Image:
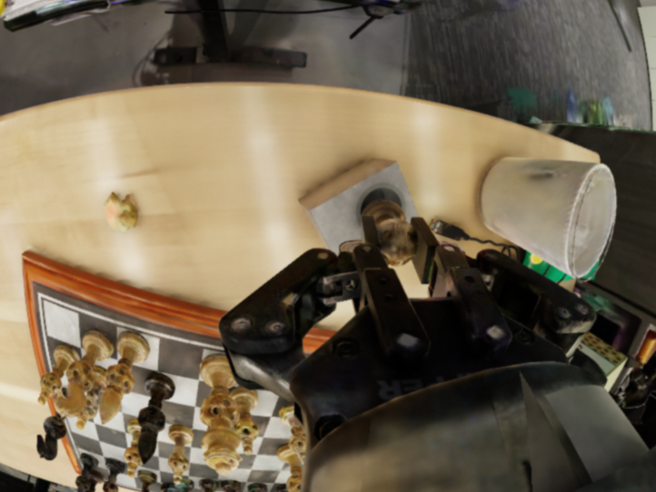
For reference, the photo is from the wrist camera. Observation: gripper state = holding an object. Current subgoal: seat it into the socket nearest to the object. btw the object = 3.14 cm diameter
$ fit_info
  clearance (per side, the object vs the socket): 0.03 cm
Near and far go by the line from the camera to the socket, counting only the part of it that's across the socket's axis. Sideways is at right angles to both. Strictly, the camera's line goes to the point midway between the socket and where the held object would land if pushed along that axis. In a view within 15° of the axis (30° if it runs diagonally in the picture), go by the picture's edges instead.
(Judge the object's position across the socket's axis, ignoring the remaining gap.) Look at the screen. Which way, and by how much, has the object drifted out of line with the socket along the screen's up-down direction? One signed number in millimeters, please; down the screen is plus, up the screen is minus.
+6.7 mm

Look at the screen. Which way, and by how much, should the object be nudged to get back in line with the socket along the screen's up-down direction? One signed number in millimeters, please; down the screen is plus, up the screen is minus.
-6.7 mm

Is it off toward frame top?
No

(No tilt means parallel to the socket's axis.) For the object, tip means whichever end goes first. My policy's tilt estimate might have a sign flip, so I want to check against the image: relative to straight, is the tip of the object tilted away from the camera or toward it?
The tip is tilted away from the camera.

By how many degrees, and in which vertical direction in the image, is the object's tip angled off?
8° up

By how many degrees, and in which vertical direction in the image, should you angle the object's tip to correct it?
8° down

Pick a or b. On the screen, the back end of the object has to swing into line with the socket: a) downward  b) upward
b
